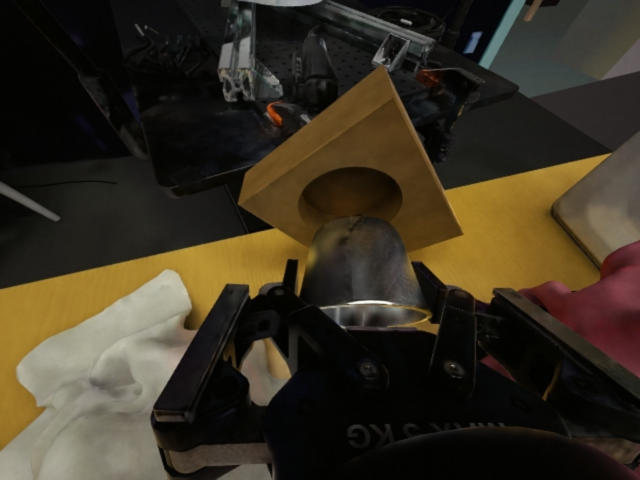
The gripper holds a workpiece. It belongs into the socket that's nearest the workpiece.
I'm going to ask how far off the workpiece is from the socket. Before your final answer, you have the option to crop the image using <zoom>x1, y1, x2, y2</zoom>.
<zoom>190, 130, 460, 400</zoom>
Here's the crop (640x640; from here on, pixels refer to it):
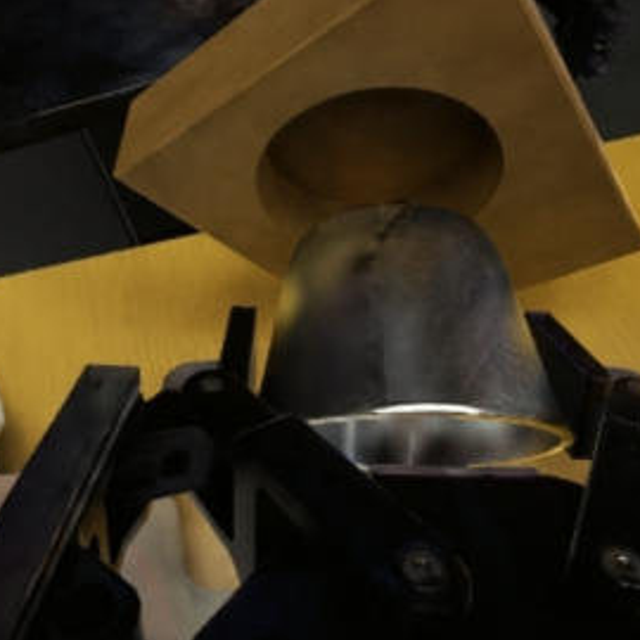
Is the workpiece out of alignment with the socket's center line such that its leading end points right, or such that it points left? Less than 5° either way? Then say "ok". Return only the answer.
ok
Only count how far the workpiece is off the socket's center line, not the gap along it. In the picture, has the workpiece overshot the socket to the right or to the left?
It has overshot to the right.
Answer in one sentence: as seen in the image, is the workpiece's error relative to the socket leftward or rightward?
Its error is rightward.
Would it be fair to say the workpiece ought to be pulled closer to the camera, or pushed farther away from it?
pulled
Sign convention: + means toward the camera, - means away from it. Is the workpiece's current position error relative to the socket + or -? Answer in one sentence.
The error is -.
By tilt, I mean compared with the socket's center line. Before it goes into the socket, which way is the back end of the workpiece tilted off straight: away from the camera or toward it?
The back end is tilted 6° away from the camera.
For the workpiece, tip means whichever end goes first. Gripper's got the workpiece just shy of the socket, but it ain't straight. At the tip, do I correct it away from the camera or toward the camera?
Away
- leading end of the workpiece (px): (390, 253)
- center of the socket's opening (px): (377, 185)
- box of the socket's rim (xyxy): [256, 87, 503, 254]
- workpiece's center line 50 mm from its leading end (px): (401, 424)
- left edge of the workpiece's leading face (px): (296, 259)
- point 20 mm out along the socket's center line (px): (383, 243)
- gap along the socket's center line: 10 mm
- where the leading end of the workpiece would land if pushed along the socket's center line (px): (387, 226)
